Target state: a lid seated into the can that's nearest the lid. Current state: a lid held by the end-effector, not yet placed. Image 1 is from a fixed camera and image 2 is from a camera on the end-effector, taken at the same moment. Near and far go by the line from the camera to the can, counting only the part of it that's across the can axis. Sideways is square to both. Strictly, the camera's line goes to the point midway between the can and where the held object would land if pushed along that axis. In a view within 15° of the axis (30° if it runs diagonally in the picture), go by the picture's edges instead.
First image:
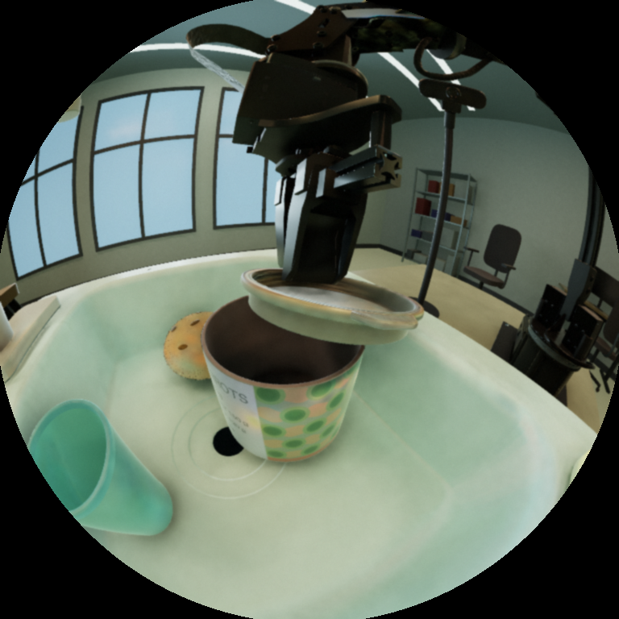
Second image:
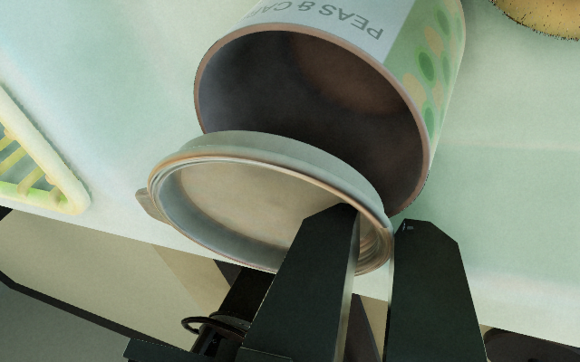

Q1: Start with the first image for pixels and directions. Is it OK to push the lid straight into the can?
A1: No. Tilt the lid's back end 5° left and 12° towards the camera, pivoting on its leading end. Shift the lid 16.7 mm left and 0.8 mm towards the camera. Then slide it straight in.

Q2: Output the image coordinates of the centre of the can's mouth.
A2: (283,324)

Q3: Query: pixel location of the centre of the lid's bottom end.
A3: (329,309)

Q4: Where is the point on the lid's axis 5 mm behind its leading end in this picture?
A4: (332,296)

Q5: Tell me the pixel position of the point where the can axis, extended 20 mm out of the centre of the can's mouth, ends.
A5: (284,274)

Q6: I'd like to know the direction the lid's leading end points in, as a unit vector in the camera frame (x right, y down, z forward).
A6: [-0.16, 0.95, 0.28]

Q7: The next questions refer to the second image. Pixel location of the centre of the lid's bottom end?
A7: (275,200)

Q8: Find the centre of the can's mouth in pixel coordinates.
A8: (301,143)

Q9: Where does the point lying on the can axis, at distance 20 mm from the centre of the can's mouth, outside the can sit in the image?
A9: (266,200)

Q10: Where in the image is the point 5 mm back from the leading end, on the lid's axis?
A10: (271,216)

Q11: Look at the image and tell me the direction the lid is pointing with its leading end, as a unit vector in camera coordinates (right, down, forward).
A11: [0.23, -0.82, 0.52]

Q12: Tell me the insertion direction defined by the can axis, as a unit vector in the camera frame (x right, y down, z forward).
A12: [0.40, -0.69, 0.60]

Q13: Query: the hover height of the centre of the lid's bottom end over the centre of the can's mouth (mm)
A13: 7.7 mm

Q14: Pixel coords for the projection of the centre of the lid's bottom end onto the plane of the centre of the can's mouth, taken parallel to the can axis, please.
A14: (287,181)

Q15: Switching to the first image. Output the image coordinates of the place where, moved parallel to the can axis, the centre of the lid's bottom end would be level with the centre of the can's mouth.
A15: (327,326)

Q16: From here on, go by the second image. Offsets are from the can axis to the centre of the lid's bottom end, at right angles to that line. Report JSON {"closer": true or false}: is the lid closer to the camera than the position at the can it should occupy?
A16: {"closer": false}
